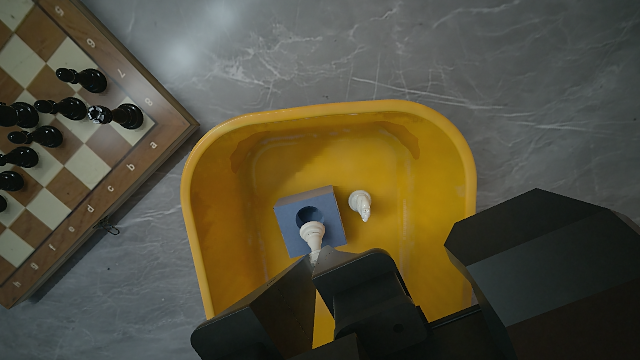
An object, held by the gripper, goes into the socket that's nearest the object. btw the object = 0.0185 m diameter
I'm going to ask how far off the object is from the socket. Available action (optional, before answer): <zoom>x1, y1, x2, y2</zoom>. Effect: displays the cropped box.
<zoom>270, 190, 370, 290</zoom>
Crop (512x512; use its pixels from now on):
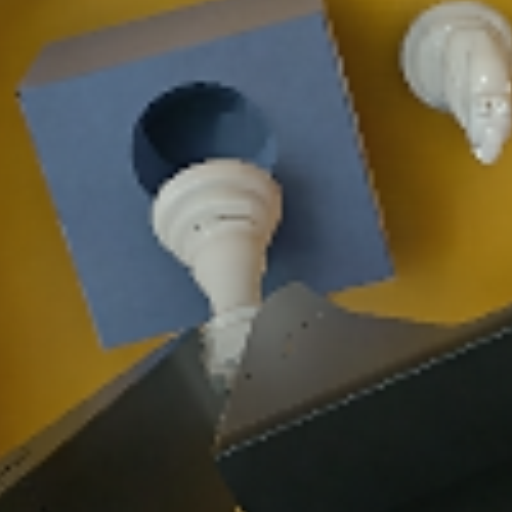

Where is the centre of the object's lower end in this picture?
[215, 201]

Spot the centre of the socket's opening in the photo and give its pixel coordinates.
[202, 151]

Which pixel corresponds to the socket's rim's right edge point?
[275, 158]

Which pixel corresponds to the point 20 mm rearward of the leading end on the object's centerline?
[240, 319]

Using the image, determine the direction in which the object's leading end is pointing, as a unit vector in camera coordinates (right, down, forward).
[-0.19, -0.60, 0.78]

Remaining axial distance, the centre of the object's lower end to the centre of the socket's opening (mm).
4.8 mm

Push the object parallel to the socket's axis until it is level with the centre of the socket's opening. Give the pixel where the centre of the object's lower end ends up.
[216, 187]

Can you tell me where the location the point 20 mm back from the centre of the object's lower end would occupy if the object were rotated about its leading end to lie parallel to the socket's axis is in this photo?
[209, 268]

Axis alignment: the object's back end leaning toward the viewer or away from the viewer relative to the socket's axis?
away

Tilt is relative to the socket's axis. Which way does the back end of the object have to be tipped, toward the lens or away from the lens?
Toward the lens

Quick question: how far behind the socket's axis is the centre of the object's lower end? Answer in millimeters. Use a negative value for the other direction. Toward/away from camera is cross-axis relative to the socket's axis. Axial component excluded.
+5.5

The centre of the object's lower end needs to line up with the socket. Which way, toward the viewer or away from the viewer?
toward

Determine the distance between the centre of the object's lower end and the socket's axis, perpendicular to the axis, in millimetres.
6.0 mm
